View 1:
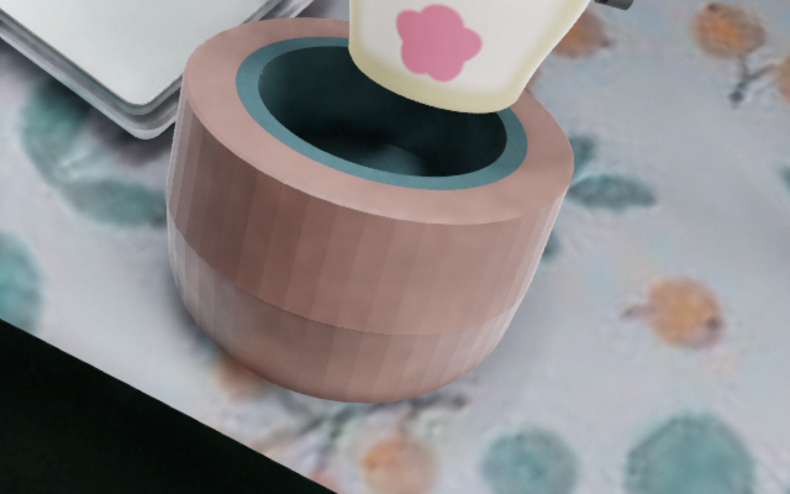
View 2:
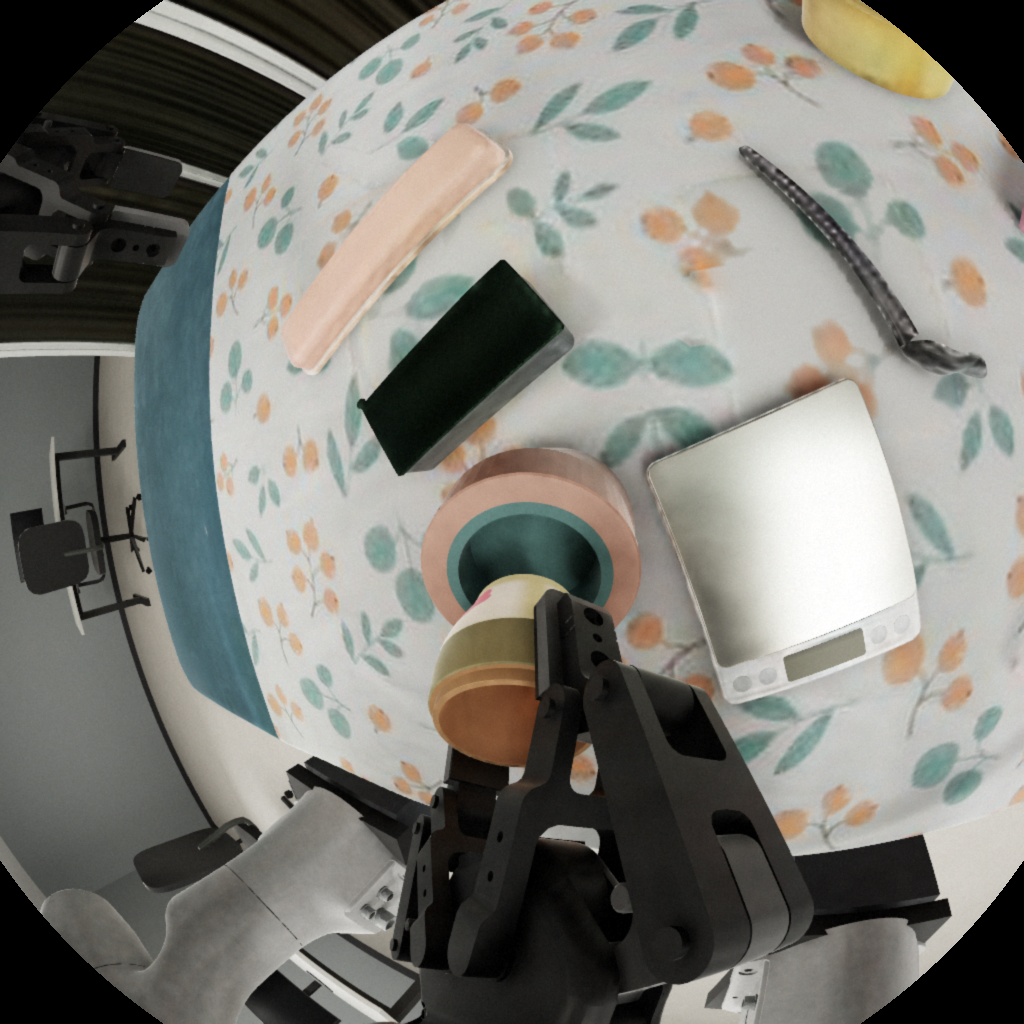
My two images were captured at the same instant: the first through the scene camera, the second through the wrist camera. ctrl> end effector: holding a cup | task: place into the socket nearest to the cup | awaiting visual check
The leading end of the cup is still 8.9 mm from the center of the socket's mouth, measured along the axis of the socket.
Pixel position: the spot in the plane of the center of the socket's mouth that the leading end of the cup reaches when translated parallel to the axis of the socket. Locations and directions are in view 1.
(423, 105)

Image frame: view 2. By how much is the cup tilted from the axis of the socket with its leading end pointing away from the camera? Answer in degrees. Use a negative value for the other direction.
-2

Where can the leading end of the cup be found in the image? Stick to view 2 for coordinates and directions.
(526, 612)

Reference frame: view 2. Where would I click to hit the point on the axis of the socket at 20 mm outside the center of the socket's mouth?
(524, 609)

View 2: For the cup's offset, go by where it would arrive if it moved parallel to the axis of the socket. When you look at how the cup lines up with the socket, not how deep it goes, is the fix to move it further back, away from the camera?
No

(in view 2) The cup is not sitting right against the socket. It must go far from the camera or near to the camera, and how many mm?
Near to the camera, by 10.5 mm.

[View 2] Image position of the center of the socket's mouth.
(528, 578)

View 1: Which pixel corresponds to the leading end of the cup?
(433, 71)

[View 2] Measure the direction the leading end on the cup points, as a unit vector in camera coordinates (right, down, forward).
[0.09, -0.48, 0.88]

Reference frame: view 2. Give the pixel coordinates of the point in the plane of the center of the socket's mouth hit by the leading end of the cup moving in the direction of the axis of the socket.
(528, 599)

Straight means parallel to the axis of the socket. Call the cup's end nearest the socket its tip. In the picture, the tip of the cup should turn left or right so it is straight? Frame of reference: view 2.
right

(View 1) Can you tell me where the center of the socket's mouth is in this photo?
(384, 106)

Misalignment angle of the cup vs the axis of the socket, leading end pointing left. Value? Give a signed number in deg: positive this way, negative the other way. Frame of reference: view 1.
1

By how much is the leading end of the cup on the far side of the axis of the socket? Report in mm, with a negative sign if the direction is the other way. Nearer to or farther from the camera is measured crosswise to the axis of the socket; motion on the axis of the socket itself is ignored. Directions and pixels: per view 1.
6.0

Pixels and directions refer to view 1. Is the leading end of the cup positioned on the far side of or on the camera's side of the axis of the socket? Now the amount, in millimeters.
far side, 6.0 mm

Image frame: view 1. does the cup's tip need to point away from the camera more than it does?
yes

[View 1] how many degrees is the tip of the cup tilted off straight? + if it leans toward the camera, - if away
+3°
